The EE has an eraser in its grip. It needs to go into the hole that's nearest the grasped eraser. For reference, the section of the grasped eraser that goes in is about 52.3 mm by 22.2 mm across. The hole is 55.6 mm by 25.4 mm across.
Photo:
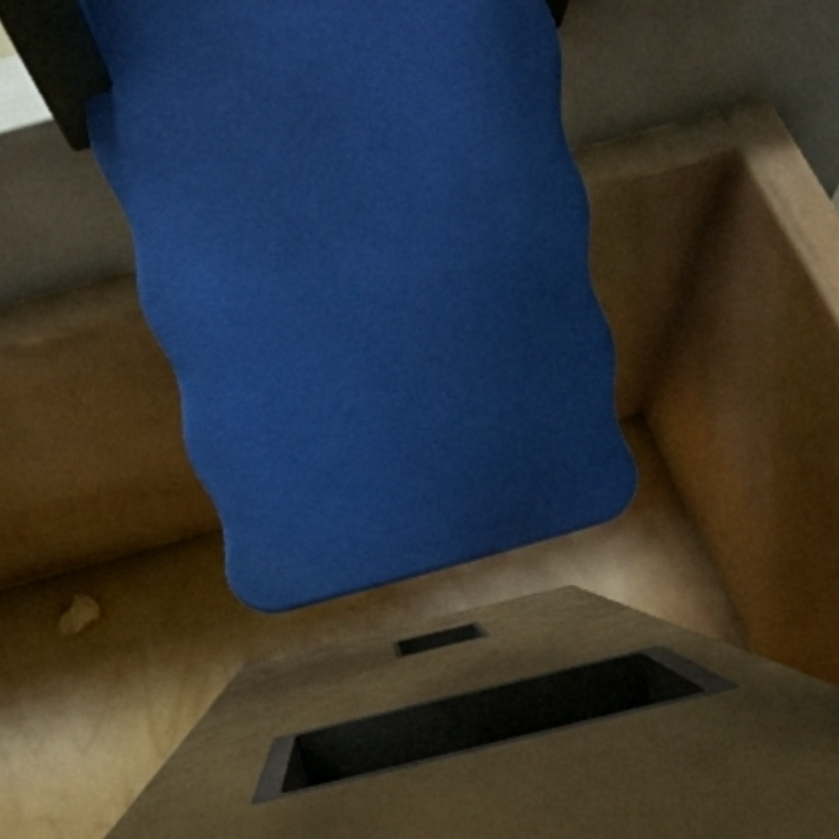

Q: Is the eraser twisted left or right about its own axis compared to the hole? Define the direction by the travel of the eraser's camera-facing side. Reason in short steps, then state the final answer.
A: Across its leading end, its midline runs from (260, 611) to (601, 517)
Matched to the hole, that would run from (261, 609) to (606, 518)
So it's rolled about 4° right
Answer: right

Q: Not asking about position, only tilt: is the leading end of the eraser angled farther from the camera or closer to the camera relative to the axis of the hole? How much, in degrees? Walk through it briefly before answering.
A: If it were straight, the eraser would be seen about 85° from end-on
It's seen about 82° from end-on
Its rear end leans 85 - 82 = 3° closer to the camera, so its leading end points farther from the camera
Answer: farther, 3°

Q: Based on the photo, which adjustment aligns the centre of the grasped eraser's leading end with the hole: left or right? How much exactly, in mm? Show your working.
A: Leading end at (433, 563), hole at (479, 715)
Gap along the axis ≈ 22.2 mm
Pushed straight in, it lands at (469, 718)
Its miss has a component of 10.5 px left
Scale that way ≈ 7.16 px/mm
Offset = 10.5 / 7.16 = 1.5 mm
Answer: right, 1.5 mm

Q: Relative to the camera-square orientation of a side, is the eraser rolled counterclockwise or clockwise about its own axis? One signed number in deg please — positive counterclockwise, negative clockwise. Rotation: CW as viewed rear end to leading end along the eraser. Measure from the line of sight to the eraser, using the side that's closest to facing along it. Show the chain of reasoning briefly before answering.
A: Across its leading end, its midline runs from (260, 611) to (601, 517)
Square to the camera, that would run from (263, 607) to (609, 519)
So it's rolled about 8° counterclockwise
Answer: +8

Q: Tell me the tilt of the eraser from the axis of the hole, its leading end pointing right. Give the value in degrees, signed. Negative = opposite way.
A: +1
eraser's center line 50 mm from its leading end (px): (333, 162)
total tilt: 3°
